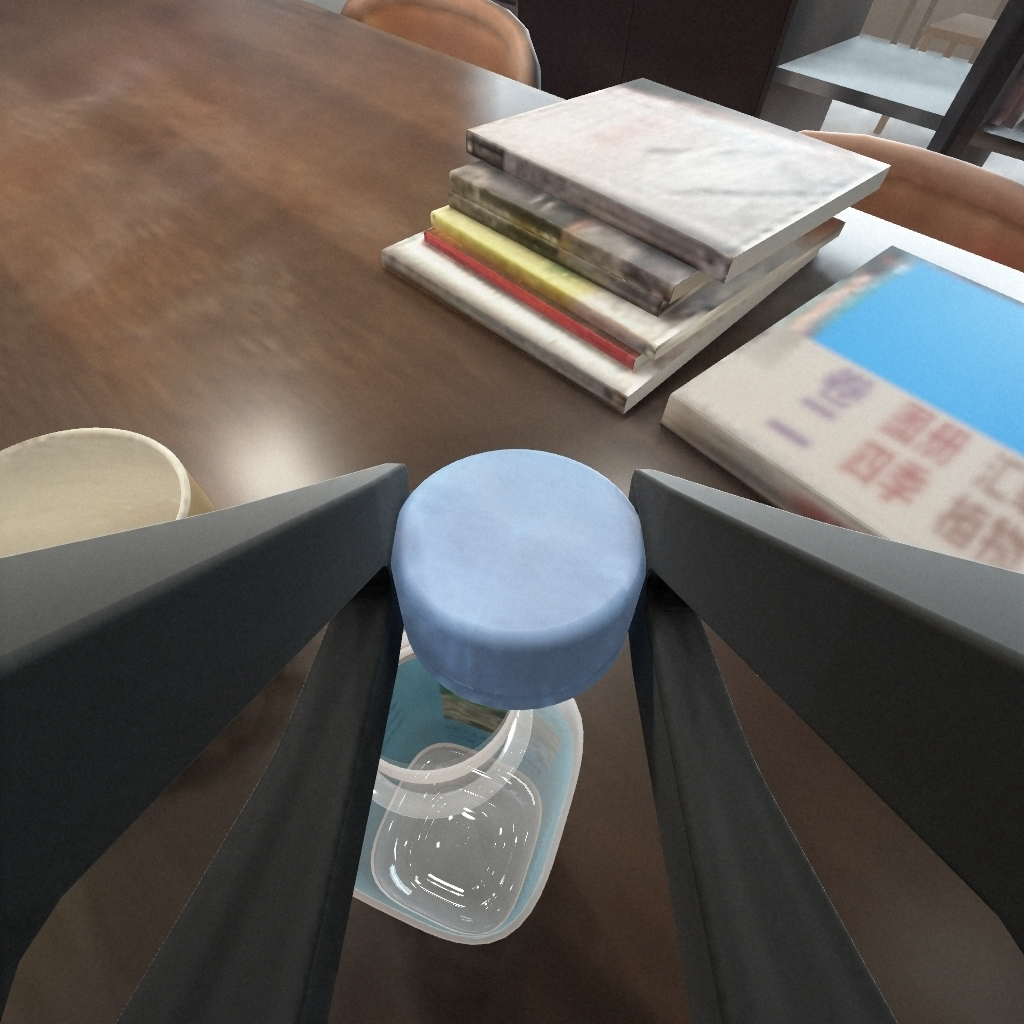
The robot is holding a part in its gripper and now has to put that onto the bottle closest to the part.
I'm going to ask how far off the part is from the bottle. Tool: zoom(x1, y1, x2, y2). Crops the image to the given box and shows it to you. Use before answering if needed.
zoom(260, 430, 750, 920)
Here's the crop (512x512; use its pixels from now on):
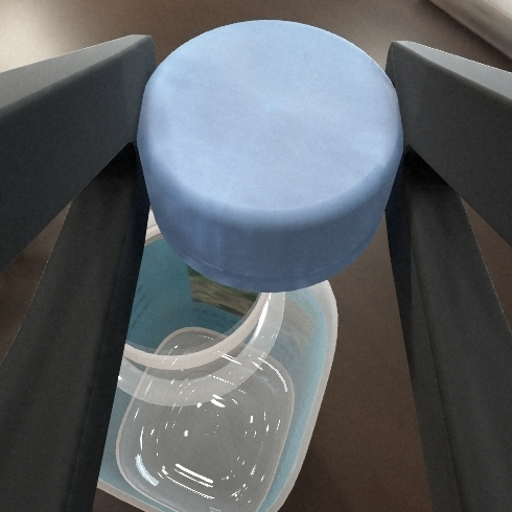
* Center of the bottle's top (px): (177,254)
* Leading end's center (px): (267,180)
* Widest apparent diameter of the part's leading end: 235 px
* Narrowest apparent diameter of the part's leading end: 201 px
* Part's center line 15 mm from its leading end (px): (270,108)
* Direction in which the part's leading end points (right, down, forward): [-0.02, 0.66, 0.75]
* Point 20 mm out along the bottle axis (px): (164,186)
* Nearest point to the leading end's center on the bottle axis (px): (171,223)
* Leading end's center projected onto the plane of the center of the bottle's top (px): (264,214)
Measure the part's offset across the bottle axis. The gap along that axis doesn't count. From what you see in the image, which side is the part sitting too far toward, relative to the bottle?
The right
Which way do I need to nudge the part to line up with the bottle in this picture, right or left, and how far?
Left, 12.4 mm
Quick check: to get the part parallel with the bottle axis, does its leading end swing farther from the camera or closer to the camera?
Farther
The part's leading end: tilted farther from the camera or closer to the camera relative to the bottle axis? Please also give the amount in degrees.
Closer, 4.3 degrees
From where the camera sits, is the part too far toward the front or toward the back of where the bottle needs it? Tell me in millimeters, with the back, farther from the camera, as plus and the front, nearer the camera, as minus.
+5.3 mm
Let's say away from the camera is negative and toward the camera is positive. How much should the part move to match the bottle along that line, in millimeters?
+5.3 mm
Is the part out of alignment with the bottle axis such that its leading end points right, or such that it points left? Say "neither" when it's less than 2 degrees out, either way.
neither
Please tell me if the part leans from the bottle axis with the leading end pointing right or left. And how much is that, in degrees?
Right, 1.2 degrees
